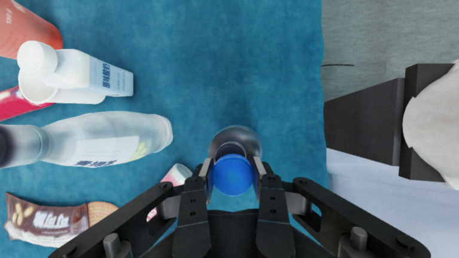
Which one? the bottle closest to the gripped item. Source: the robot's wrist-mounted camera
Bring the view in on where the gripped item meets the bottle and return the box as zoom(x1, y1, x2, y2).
zoom(170, 120, 270, 220)
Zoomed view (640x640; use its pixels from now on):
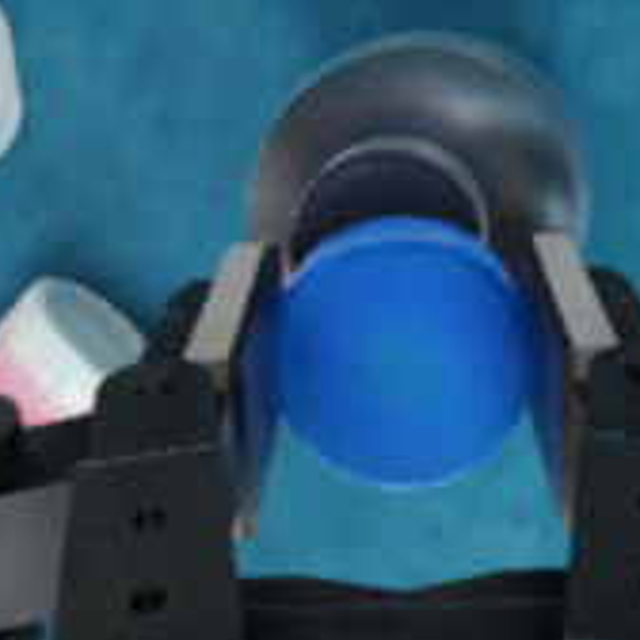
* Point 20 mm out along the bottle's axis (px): x=363, y=279
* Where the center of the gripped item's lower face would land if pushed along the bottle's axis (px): x=402, y=327
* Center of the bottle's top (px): x=383, y=248
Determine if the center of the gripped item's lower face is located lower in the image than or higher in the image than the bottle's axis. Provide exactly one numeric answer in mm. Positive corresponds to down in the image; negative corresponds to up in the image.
+11
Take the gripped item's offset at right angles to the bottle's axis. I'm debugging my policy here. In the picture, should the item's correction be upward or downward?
Upward
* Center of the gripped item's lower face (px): x=400, y=332
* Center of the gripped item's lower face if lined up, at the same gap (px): x=381, y=251
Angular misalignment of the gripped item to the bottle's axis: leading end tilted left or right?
Left
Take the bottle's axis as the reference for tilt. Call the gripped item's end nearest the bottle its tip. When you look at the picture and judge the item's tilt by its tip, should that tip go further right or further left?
The tip should go further right.
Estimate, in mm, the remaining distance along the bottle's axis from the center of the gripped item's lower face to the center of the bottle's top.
Unclear when looking along the axis: roughly 0 to 5 mm. A side view would help.
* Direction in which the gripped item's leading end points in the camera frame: [0.00, -0.02, 1.00]
